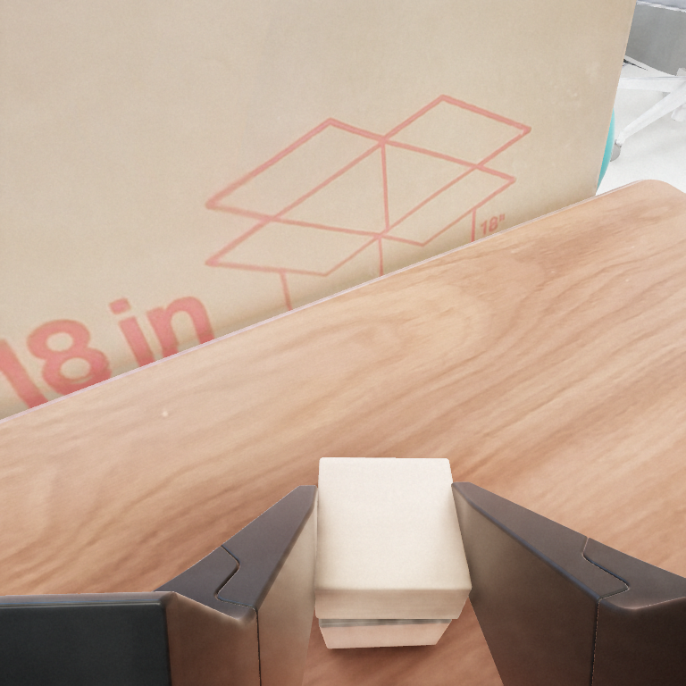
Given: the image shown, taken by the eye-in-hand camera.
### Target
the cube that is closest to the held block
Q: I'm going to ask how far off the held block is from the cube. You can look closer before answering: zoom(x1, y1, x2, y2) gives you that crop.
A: zoom(240, 436, 490, 686)
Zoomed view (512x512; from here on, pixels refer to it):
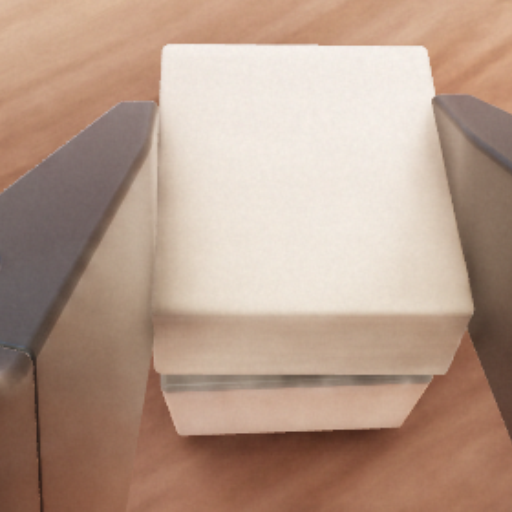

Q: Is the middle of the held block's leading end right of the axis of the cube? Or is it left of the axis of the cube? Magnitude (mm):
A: 0.4 mm right

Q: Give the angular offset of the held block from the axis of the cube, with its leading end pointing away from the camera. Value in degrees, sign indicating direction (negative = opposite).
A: -9

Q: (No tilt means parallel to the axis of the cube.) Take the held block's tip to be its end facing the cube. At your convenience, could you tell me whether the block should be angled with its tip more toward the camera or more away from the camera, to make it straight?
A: Away

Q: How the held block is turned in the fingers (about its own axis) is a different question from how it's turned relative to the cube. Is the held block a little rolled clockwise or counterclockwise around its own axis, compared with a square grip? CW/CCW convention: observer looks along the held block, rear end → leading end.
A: clockwise

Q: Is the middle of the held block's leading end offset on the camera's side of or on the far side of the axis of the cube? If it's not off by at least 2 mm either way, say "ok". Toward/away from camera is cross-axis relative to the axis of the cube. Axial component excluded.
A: ok
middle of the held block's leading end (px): (293, 235)
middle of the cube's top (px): (288, 241)
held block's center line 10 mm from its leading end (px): (298, 190)
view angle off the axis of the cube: 16 degrees
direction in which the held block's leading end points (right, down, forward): [0.00, 0.74, 0.67]
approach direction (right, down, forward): [0.01, 0.63, 0.78]
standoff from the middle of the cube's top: 4.1 mm
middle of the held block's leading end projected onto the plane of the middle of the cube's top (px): (291, 246)
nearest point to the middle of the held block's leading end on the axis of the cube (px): (290, 230)
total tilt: 9 degrees
